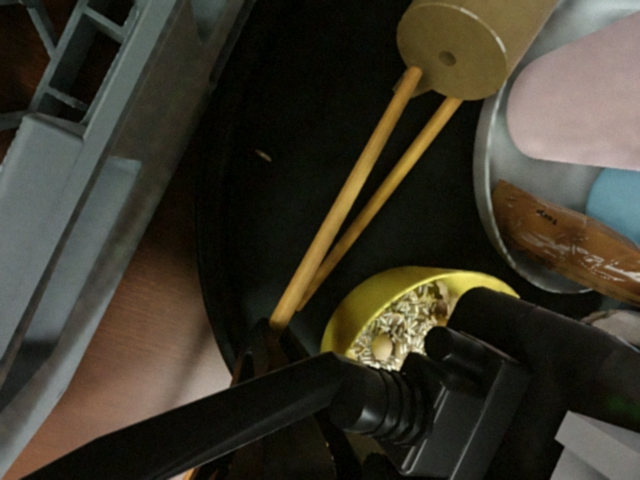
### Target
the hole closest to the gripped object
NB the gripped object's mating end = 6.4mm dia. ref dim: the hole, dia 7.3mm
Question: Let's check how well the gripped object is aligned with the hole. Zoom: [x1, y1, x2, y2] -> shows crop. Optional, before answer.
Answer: [340, 20, 470, 150]
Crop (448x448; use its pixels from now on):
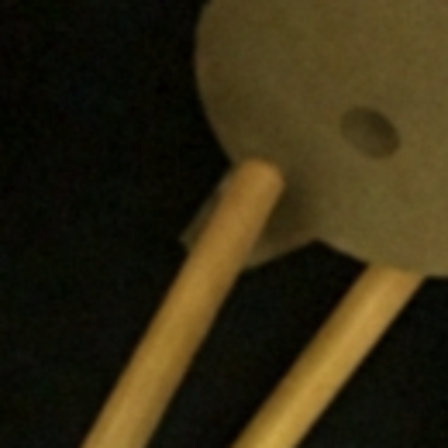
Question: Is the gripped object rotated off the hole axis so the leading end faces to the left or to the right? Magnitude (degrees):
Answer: left, 5°
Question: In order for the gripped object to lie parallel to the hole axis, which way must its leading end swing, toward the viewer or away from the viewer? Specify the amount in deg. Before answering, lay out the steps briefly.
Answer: Leading end at (265, 169)
20 mm back along its center line: (179, 326)
If it were straight, that would be at (169, 312)
The difference has a component of 7.6 px away from the viewer
At about 3.8 px/mm, that's 7.6 / 3.8 = 2.0 mm
Its rear end leans asin(2.0 / 20) = 6° that way, so its leading end points toward the viewer
Final answer: away, 6°
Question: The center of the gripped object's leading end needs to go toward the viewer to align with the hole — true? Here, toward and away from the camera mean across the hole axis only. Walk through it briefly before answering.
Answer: Leading end at (265, 169), hole at (369, 133)
Gap along the axis ≈ 6.7 mm
Pushed straight in, it lands at (298, 121)
Its miss has a component of 31.4 px away from the viewer
Scale that way ≈ 5.84 px/mm
Offset = 31.4 / 5.84 = 5.4 mm
Final answer: yes
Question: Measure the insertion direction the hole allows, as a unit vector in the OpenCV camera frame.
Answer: [0.56, -0.83, 0.00]
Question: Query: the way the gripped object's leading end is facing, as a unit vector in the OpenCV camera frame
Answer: [0.48, -0.87, -0.10]
